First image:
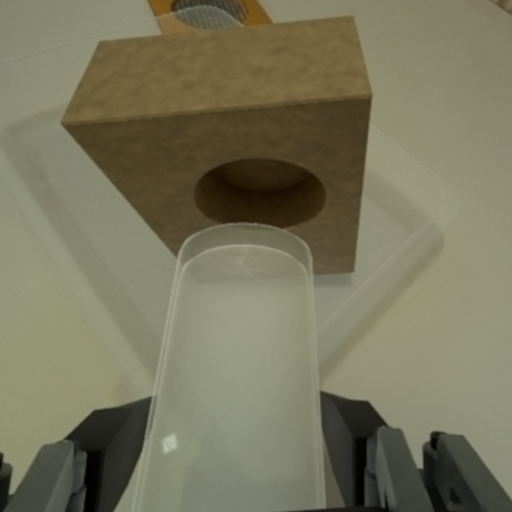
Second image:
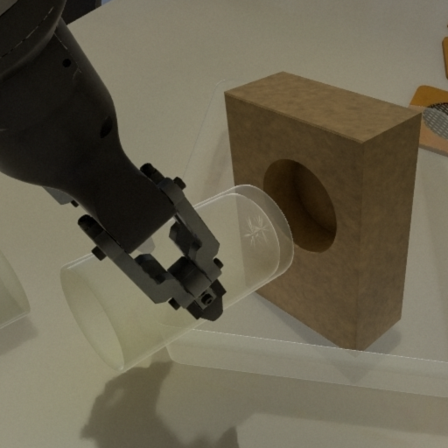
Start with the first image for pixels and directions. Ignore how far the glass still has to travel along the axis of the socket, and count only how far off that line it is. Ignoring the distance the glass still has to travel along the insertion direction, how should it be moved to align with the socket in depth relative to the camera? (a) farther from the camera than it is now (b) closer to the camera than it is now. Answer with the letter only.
b
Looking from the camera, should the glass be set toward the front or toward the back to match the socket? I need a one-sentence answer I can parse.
It should be set toward the front.
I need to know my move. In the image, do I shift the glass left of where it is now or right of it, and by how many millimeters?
Right of it, 6.0 mm
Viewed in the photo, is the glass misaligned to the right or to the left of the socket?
Left
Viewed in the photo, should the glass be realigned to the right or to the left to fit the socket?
Right
